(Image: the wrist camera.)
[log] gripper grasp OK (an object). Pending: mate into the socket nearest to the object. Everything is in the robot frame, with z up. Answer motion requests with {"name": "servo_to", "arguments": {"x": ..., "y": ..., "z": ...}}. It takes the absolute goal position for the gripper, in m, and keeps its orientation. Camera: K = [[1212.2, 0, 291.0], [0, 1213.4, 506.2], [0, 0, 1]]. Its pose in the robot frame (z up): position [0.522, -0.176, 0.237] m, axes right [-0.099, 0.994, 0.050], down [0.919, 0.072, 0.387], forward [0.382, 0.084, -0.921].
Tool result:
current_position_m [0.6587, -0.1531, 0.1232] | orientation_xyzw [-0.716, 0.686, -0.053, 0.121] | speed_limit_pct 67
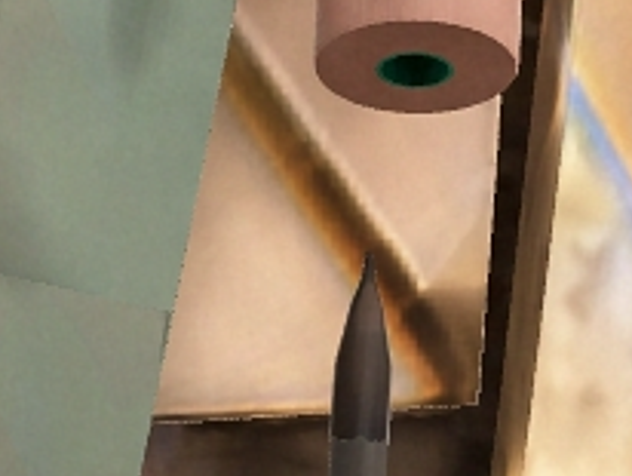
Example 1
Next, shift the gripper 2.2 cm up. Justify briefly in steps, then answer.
Now at [0.6587, -0.1531, 0.1232]
Move by [0.0000, 0.0000, 0.0220]
x: 0.6587 + 0.0000 = 0.6587
y: -0.1531 + 0.0000 = -0.1531
z: 0.1232 + 0.0220 = 0.1452
Final answer: {"name": "servo_to", "arguments": {"x": 0.6587, "y": -0.1531, "z": 0.1452}}
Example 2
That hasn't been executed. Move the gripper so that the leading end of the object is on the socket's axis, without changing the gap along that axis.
{"name": "servo_to", "arguments": {"x": 0.6568, "y": -0.1491, "z": 0.1267}}
